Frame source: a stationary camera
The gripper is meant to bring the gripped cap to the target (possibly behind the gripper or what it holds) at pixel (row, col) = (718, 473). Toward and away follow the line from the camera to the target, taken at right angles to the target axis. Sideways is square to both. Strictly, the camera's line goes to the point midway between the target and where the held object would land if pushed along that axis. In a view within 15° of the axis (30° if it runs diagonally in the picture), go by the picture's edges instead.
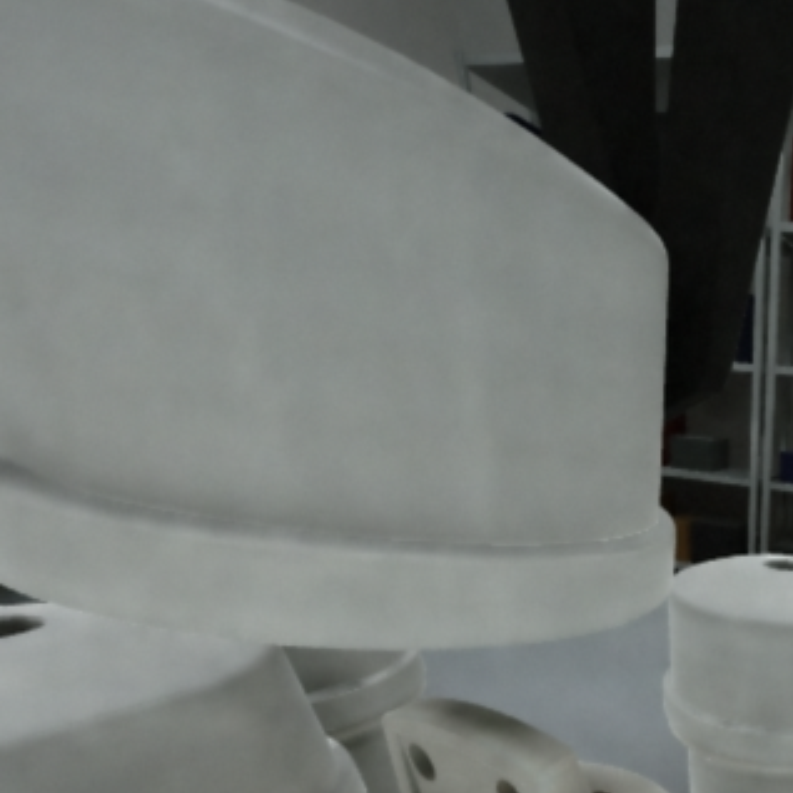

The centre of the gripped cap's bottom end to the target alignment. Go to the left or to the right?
Right

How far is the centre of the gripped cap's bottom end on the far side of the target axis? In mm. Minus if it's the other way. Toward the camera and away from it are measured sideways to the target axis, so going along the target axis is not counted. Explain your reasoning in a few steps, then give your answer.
Lower end at x=404, y=545, target at x=473, y=718
Gap along the axis ≈ 16.5 mm
Pushed straight on, it lands at x=450, y=700
Its miss has a component of 22.0 px further from the camera
Scale that way ≈ 3.98 px/mm
Offset = 22.0 / 3.98 = 5.5 mm
Answer: 5.5

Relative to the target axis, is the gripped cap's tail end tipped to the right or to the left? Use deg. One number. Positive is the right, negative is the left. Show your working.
Lower end at x=404, y=545
30 mm back along its center line: x=323, y=78
If it were straight, that would be at x=260, y=64
The difference has a component of 66.1 px to the right
At about 19.89 px/mm, that's 66.1 / 19.89 = 3.3 mm
Its tail end leans asin(3.3 / 30) = 6° that way, so its lower end points to the left
Answer: 6

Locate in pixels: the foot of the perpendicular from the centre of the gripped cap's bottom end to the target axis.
x=428, y=558
